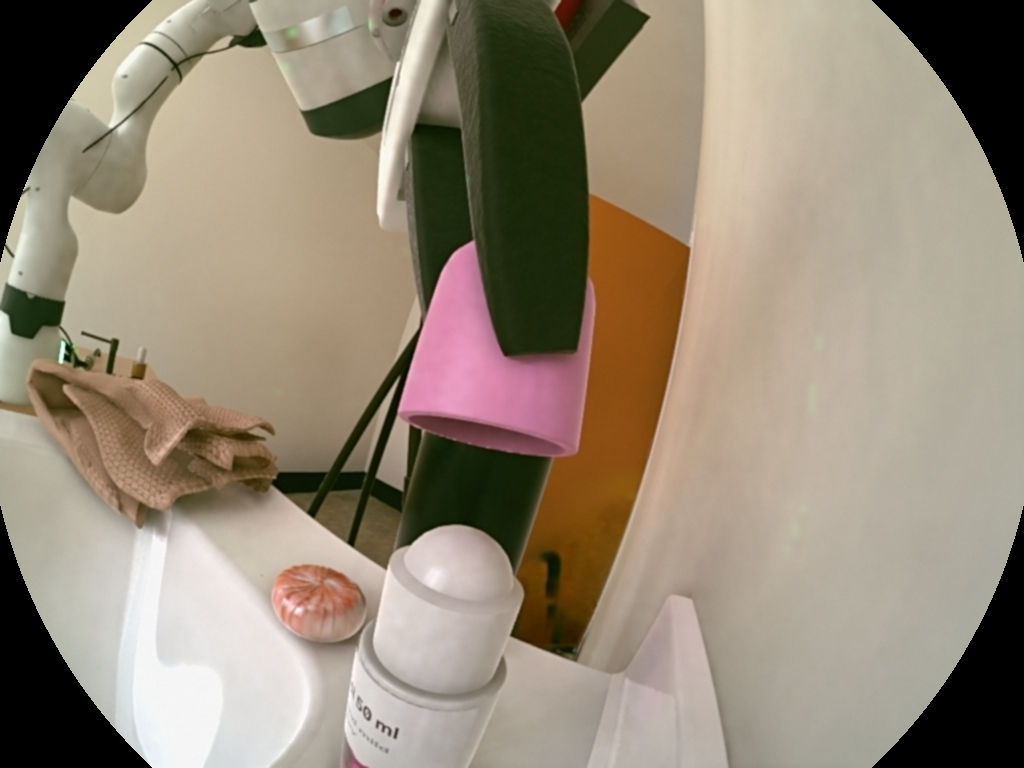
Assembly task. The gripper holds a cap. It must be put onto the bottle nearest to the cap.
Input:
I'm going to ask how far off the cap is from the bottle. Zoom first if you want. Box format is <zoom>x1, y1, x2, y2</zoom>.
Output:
<zoom>350, 320, 610, 580</zoom>
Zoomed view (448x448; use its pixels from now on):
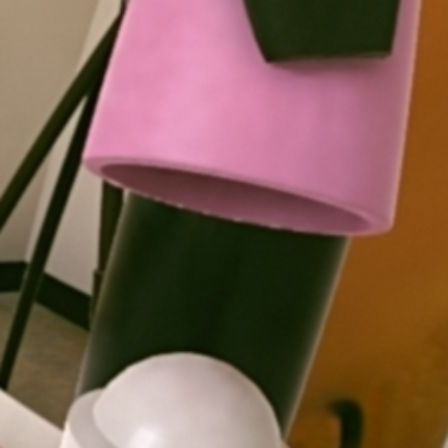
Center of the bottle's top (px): [207, 363]
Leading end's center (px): [234, 203]
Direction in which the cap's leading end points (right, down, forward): [-0.19, 0.94, -0.29]
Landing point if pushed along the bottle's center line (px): [189, 362]
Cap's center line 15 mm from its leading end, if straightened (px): [270, 80]
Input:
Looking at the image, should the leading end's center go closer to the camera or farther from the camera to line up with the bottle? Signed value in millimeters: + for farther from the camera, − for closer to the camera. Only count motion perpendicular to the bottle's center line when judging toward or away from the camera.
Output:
1.4
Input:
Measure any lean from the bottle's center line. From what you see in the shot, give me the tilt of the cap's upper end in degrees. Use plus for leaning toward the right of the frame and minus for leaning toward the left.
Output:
-4.5°
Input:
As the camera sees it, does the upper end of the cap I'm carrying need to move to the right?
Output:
Yes
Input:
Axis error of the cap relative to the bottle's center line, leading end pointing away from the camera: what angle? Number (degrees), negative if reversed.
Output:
-12.6
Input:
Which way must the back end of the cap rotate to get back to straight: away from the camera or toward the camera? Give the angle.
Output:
Toward the camera, 12.6°
